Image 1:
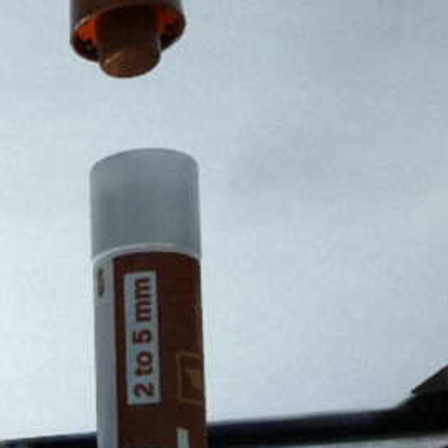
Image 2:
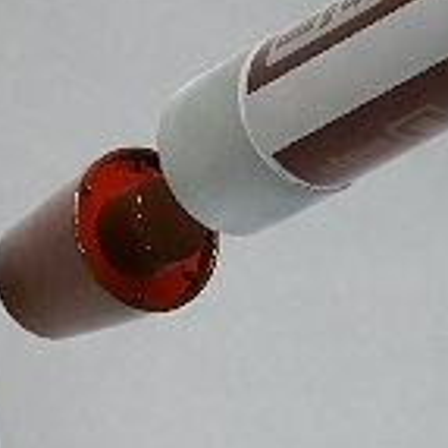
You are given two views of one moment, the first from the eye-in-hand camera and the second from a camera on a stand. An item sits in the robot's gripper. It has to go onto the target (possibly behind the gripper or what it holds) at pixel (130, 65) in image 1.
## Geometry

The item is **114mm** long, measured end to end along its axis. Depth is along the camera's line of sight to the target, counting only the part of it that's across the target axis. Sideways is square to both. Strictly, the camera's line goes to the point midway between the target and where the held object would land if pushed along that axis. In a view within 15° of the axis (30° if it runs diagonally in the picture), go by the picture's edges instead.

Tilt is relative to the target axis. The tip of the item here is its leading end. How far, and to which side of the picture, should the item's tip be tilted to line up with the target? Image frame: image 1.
3.7° to the left

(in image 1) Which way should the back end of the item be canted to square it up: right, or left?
It should be canted right.

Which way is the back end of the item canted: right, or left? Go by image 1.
It's canted left.

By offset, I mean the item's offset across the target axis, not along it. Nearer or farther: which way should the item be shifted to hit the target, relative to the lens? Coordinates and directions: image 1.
Nearer

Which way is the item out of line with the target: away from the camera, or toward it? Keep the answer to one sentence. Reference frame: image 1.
It is out of line away from the camera.

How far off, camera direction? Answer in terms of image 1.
4 mm too far from the camera.
